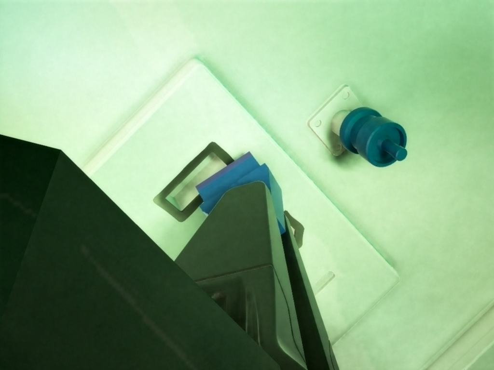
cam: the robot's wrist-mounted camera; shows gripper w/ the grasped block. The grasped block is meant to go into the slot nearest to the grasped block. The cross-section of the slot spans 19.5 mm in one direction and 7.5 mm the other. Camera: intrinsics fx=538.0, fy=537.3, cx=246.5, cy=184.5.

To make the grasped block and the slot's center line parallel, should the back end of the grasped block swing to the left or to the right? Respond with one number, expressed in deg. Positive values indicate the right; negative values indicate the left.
-1

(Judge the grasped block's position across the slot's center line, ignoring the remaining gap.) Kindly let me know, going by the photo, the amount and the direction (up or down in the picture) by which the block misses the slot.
Up, 2.3 mm

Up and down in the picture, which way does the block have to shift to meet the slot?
Down

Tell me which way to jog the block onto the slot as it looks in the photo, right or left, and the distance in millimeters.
Left, 8.1 millimeters

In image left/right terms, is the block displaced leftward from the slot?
No

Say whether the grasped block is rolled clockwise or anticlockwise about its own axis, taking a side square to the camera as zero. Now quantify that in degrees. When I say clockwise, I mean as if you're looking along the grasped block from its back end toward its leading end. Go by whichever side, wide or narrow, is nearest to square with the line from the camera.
3 degrees anticlockwise

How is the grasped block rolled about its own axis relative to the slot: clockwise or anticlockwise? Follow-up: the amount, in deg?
10 degrees clockwise

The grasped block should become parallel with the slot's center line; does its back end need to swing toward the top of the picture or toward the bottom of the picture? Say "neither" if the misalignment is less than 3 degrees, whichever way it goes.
Up
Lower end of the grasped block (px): (227, 175)
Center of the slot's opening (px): (196, 182)
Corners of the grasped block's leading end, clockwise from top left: (195, 186), (249, 150), (258, 165), (206, 200)
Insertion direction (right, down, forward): [-0.35, -0.41, 0.84]
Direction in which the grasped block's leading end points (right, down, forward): [-0.36, -0.56, 0.74]
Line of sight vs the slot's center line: 29 degrees
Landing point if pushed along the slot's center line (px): (223, 171)
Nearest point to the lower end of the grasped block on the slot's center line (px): (200, 187)
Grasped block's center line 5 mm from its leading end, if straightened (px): (232, 182)
